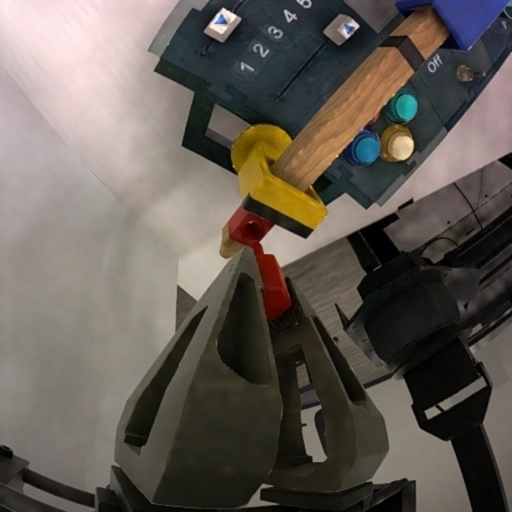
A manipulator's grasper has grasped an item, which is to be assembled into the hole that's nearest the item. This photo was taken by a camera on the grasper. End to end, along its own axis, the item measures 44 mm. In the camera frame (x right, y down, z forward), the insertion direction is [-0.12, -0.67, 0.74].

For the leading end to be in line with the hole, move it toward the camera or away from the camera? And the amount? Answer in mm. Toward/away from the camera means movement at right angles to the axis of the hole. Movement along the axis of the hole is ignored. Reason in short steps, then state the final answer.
Leading end at [254, 242], hole at [252, 230]
Gap along the axis ≈ 6.3 mm
Pushed straight in, it lands at [253, 235]
Its miss has a component of 4.4 px away from the camera
Scale that way ≈ 1.55 px/mm
Offset = 4.4 / 1.55 = 2.8 mm
Final answer: toward, 2.8 mm
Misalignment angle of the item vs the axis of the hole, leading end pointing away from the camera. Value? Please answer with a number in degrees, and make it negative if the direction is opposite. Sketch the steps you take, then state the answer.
Leading end at [254, 242]
30 mm back along its center line: [261, 281]
If it were straight, that would be at [262, 288]
The difference has a component of 7.0 px toward the camera
At about 1.61 px/mm, that's 7.0 / 1.61 = 4.3 mm
Its back end leans asin(4.3 / 30) = 8° that way, so its leading end points away from the camera
Final answer: 8
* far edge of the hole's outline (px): [254, 239]
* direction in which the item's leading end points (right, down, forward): [-0.10, -0.55, 0.83]
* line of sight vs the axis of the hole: 37 deg
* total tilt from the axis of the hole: 8 deg
